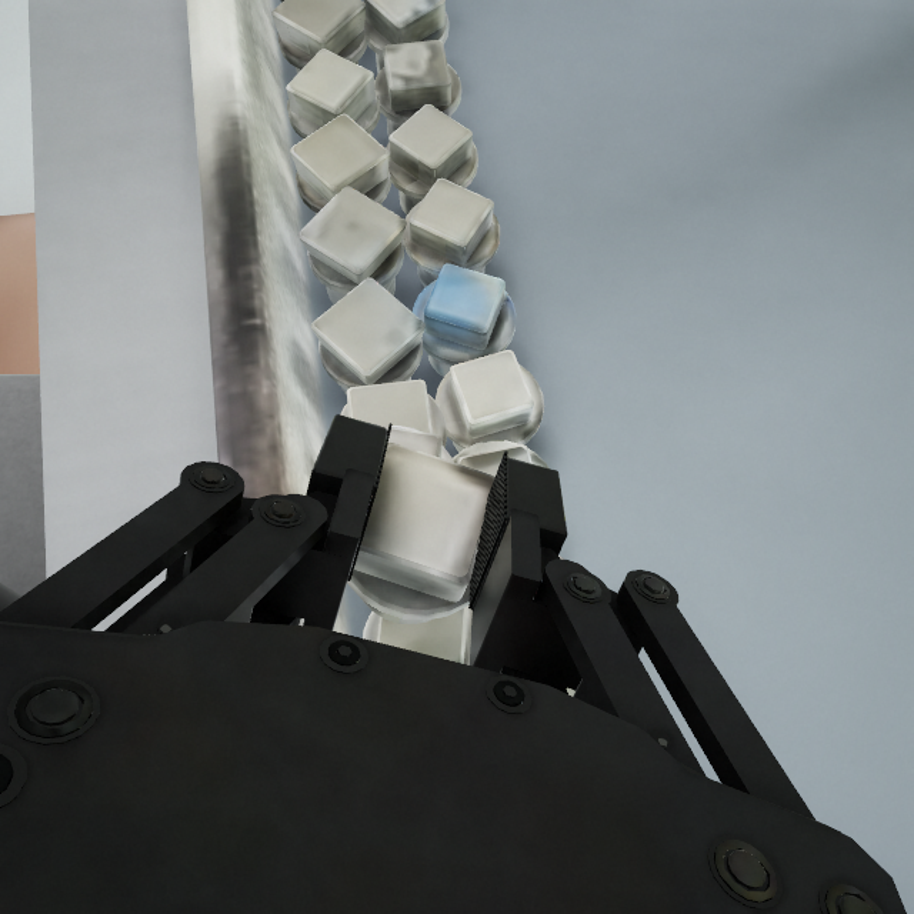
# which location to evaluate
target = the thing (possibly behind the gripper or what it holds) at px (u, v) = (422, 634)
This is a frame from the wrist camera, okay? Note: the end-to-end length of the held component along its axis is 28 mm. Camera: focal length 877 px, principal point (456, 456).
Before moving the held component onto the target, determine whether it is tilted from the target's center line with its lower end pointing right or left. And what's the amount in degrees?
left, 7°
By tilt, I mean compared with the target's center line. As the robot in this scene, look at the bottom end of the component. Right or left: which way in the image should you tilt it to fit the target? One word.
right
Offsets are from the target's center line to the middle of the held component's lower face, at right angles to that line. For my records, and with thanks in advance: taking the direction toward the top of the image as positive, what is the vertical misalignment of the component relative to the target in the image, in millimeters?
+5 mm
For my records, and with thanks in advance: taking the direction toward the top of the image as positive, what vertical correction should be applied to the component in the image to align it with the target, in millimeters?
-5 mm
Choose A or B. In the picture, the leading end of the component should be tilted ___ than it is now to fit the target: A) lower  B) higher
B
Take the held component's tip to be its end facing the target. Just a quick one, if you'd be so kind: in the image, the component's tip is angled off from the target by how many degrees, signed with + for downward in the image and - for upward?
+5°
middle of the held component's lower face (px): (407, 573)
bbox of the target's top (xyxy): [373, 588, 468, 682]
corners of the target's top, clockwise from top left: (383, 588), (468, 594), (462, 682), (373, 675)
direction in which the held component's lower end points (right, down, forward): [-0.15, 0.47, 0.87]
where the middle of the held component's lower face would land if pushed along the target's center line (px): (411, 611)
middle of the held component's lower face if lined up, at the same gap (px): (419, 600)
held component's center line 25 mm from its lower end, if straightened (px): (402, 529)
